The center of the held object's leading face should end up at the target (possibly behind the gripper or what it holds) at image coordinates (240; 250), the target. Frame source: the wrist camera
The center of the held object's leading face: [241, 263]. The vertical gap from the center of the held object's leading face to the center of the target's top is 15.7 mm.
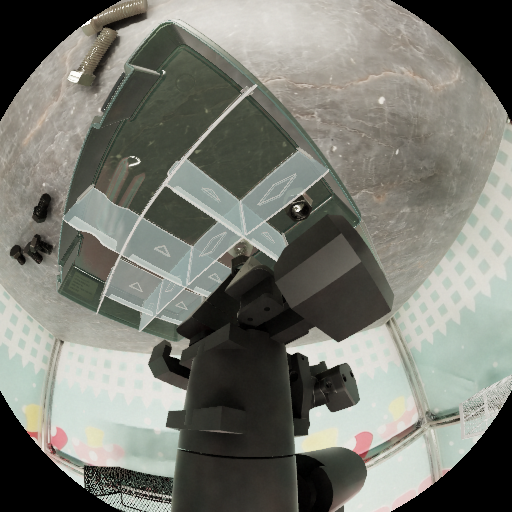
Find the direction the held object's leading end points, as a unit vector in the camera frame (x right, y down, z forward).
[-0.14, -0.66, 0.74]
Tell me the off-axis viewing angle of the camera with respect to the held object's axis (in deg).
44
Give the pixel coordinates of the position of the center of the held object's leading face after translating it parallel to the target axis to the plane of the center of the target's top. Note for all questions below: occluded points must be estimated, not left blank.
[240, 252]
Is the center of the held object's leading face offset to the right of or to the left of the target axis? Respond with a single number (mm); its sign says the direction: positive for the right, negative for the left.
-0.4
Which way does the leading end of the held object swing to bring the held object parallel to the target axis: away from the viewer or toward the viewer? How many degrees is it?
3 degrees toward
